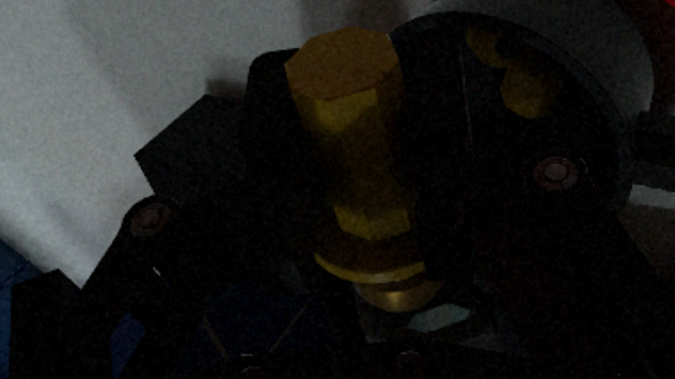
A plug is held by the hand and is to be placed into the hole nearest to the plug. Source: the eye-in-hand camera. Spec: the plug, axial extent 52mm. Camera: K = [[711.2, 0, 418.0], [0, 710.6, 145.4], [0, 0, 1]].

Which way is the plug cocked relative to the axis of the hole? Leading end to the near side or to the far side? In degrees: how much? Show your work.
If it were straight, the plug would be seen about 42° from end-on
It's seen about 36° from end-on
Its back end leans 42 - 36 = 6° to the near side, so its leading end points to the far side
Final answer: Far side, 6°
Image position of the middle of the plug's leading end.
(403, 278)
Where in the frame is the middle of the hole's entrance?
(429, 284)
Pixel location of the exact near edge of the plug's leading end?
(412, 313)
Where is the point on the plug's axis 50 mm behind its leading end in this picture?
(343, 71)
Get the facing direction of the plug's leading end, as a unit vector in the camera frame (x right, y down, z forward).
[0.15, 0.70, 0.70]
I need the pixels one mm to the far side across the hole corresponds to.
4.0
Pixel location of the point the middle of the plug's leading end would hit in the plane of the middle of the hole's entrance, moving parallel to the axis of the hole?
(407, 291)
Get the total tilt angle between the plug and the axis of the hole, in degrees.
6°
